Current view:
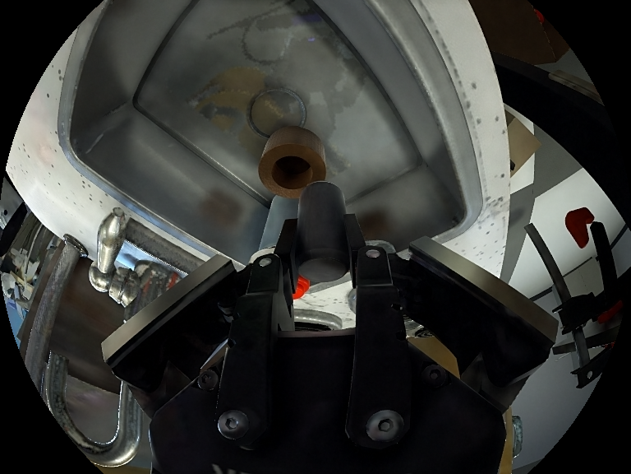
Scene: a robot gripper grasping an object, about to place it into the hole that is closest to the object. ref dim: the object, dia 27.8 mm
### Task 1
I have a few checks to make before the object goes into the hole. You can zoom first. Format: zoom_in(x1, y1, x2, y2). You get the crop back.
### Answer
zoom_in(220, 140, 400, 320)
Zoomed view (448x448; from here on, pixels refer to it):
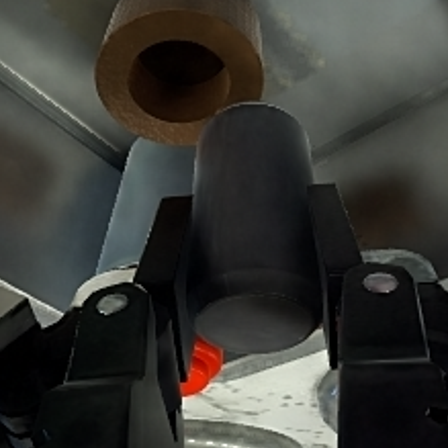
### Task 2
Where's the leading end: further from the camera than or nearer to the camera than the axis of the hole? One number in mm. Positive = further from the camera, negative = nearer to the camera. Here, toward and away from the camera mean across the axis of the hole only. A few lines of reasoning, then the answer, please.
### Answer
Leading end at x=253, y=138, hole at x=178, y=83
Gap along the axis ≈ 20.2 mm
Pushed straight in, it lands at x=251, y=92
Its miss has a component of 5.5 px further from the camera
Scale that way ≈ 2.89 px/mm
Offset = 5.5 / 2.89 = 1.9 mm
Answer: 1.9
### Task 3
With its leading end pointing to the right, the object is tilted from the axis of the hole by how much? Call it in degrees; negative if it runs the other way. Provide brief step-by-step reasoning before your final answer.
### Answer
Leading end at x=253, y=138
50 mm back along its center line: x=255, y=307
If it were straight, that would be at x=259, y=310
The difference has a component of 4.9 px to the left
At about 5.17 px/mm, that's 4.9 / 5.17 = 0.9 mm
Its tail end leans asin(0.9 / 50) = 1° that way, so its leading end points to the right
Answer: 1
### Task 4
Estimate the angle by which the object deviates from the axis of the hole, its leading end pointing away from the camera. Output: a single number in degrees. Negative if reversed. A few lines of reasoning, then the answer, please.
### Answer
Leading end at x=253, y=138
50 mm back along its center line: x=255, y=307
If it were straight, that would be at x=259, y=310
The difference has a component of 3.3 px nearer to the camera
At about 2.72 px/mm, that's 3.3 / 2.72 = 1.2 mm
Its tail end leans asin(1.2 / 50) = 1° that way, so its leading end points further from the camera
Answer: 1
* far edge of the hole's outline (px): x=178, y=123
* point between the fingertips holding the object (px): x=253, y=220
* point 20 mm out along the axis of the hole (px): x=172, y=129
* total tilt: 2°
